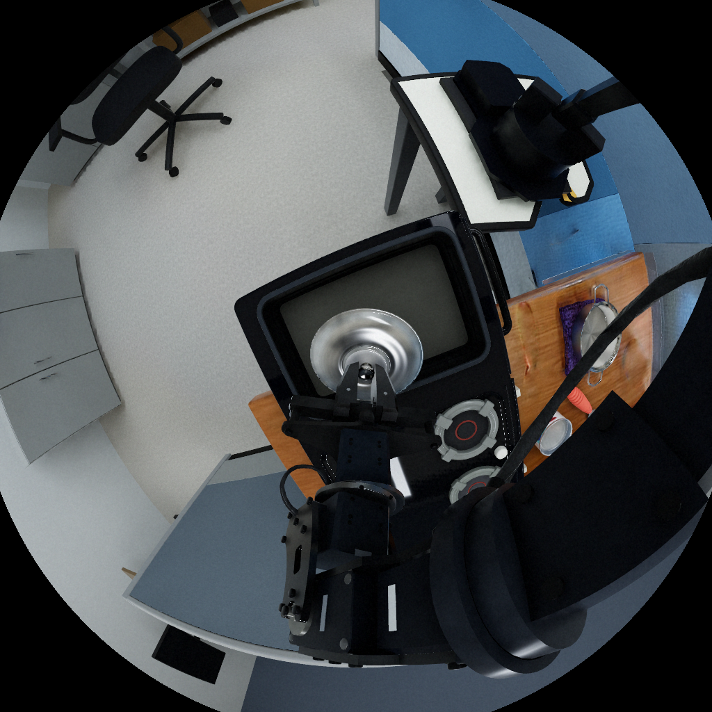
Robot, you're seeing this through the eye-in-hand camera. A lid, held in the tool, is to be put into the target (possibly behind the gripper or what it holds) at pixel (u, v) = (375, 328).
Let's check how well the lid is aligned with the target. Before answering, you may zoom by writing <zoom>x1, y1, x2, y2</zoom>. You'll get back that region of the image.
<zoom>200, 160, 640, 600</zoom>
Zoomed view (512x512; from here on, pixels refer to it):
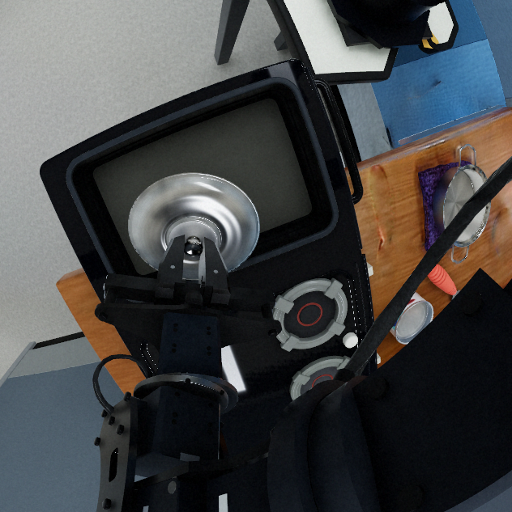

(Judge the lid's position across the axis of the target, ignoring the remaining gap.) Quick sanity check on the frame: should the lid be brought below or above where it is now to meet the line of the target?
Above

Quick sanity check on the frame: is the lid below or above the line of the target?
Below

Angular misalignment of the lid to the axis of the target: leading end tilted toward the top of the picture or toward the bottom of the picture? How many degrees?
up, 20°

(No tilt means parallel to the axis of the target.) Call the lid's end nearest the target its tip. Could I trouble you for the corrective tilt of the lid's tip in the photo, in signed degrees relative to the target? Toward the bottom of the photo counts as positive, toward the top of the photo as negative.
+20°

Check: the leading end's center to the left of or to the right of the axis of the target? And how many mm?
left, 8.2 mm

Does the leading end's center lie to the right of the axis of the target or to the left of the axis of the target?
left

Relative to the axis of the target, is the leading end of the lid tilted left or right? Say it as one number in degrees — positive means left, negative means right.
0

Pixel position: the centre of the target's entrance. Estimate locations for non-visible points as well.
[204, 195]

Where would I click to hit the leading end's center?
[193, 232]

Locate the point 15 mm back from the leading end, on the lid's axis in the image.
[193, 245]

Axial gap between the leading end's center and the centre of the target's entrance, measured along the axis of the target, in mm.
Hard to tell from nearly end-on: roughly 37 to 64 mm. A look from the side would settle it.

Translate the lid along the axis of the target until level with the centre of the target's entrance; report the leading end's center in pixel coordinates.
[194, 217]
